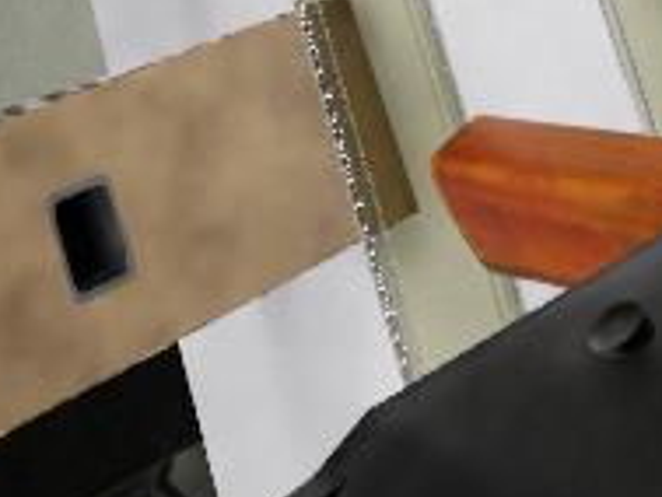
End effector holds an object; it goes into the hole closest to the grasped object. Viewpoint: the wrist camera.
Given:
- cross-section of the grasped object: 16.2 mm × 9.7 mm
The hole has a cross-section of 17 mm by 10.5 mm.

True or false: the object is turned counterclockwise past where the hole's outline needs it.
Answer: True
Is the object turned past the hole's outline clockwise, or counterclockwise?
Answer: counterclockwise
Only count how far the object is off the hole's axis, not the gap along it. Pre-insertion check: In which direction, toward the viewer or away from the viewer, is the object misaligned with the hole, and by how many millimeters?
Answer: Away from the viewer, 2.1 mm
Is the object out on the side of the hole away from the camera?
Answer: Yes
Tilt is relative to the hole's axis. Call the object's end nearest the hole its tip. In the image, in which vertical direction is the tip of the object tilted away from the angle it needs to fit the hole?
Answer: Up
